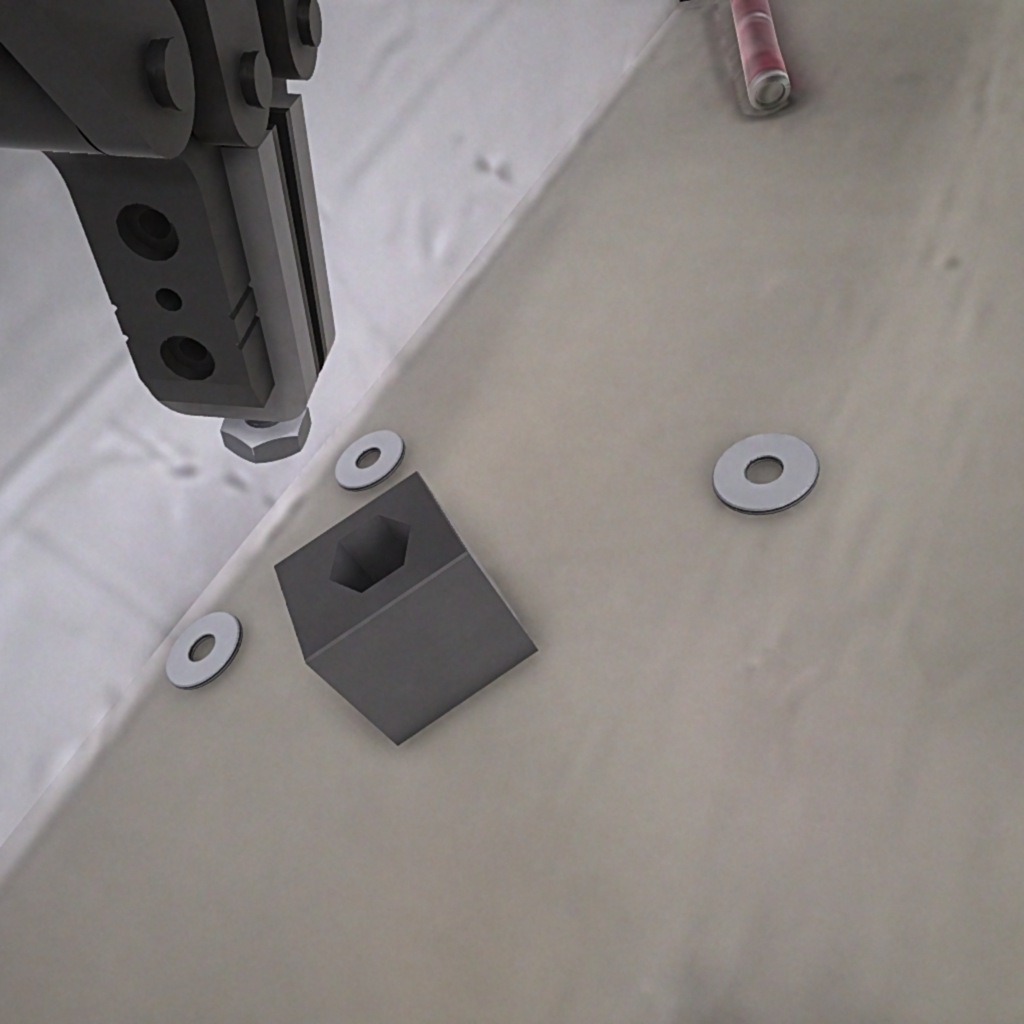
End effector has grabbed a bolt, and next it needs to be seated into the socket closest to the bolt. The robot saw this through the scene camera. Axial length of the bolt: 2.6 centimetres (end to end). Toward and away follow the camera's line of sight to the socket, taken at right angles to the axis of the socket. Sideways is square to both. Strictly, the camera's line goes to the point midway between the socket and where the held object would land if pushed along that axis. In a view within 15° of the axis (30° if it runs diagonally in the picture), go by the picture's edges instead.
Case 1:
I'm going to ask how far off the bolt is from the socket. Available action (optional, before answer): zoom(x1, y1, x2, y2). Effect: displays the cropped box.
zoom(130, 330, 440, 640)
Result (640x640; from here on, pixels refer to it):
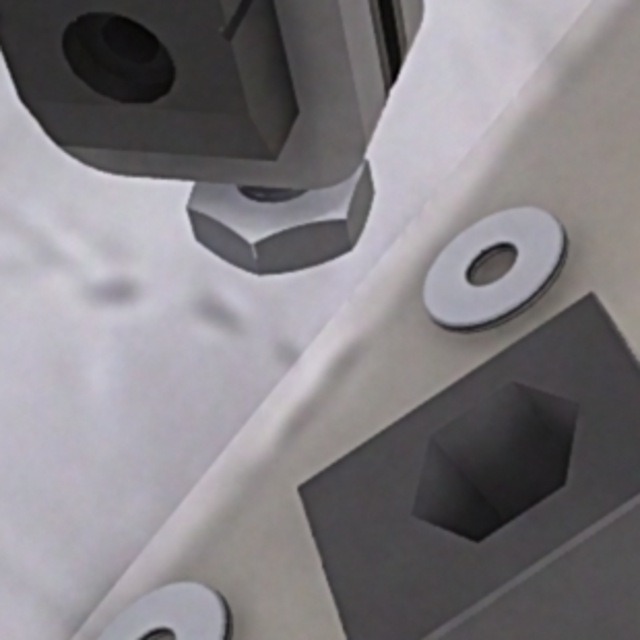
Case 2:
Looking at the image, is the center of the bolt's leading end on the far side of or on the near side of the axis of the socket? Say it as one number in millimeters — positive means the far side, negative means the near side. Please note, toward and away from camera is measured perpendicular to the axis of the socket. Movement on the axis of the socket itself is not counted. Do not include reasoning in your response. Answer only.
+2.0
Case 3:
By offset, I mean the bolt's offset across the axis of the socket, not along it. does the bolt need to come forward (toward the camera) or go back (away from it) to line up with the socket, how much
forward, 2.0 mm
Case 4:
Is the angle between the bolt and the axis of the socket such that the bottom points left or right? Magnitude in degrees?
Left, 20.8°
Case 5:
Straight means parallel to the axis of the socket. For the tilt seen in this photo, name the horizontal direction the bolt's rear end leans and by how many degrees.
Right, 20.8°
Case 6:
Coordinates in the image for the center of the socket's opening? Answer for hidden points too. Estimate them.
(495, 459)
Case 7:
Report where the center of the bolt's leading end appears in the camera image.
(288, 222)
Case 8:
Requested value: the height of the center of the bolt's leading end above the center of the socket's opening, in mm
28.7 mm
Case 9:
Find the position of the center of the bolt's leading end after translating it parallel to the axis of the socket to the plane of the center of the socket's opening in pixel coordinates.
(483, 450)
